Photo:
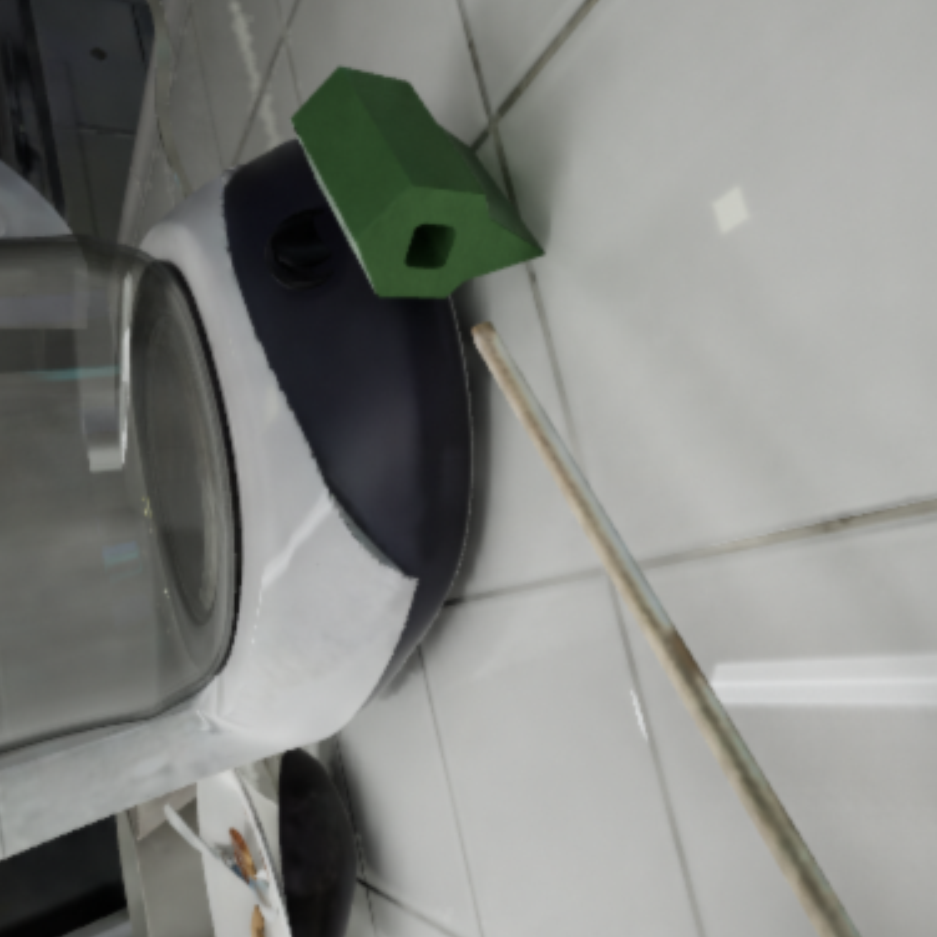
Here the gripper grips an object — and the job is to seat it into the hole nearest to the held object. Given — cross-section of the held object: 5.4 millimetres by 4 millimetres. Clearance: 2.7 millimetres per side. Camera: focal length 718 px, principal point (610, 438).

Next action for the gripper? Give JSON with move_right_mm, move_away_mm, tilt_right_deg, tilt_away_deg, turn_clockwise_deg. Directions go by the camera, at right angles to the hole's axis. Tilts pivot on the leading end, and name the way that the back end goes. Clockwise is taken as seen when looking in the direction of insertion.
{"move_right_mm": -0.1, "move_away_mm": -0.3, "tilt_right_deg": 0, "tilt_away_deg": 1, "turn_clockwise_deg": 27}
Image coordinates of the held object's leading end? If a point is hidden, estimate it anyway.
(483, 333)
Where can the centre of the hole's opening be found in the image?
(430, 246)
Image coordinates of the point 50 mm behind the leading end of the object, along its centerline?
(611, 550)
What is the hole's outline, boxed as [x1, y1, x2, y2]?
[402, 222, 459, 269]
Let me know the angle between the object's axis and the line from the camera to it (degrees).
51 degrees
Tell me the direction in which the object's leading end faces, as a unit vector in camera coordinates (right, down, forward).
[-0.48, -0.75, 0.46]
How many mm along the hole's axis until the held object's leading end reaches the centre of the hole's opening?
25.5 mm
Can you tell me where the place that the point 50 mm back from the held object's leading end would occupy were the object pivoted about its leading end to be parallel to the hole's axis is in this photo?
(613, 550)
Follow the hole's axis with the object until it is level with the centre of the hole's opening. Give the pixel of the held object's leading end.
(431, 247)
